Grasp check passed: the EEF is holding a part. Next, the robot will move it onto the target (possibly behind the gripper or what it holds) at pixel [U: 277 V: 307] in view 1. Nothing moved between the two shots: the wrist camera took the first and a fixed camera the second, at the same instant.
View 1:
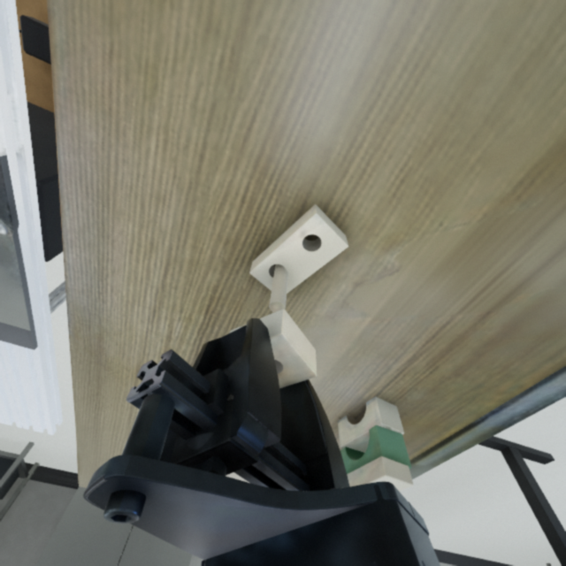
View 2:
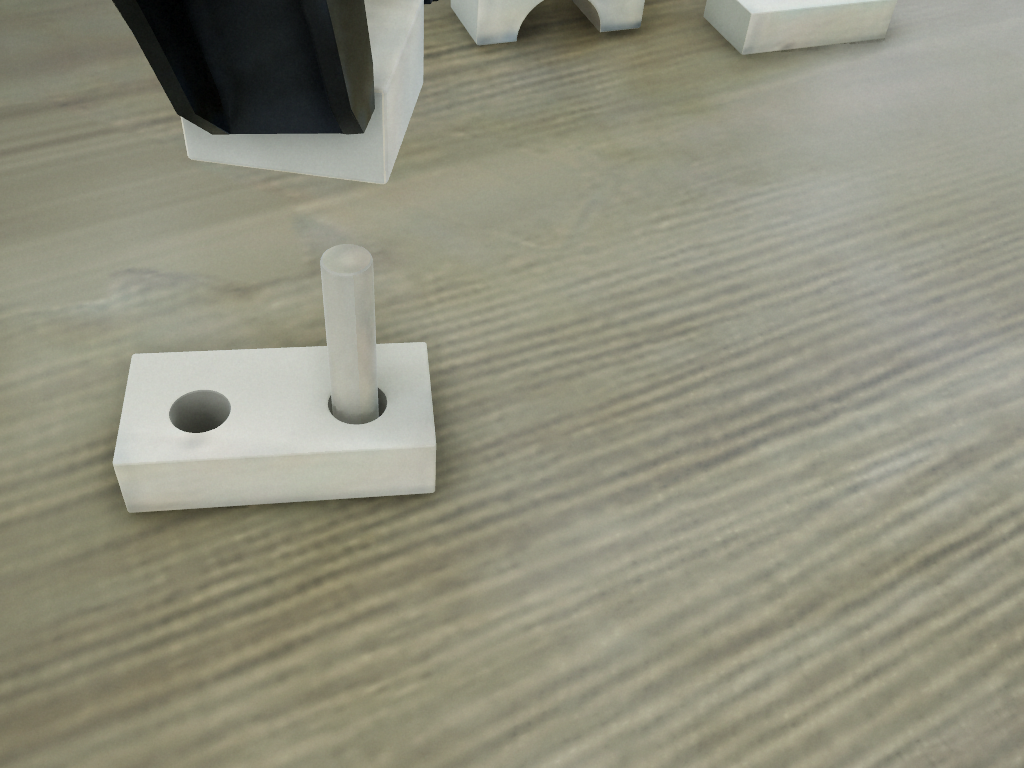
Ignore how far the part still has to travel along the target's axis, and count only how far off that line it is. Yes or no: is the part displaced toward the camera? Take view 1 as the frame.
Yes
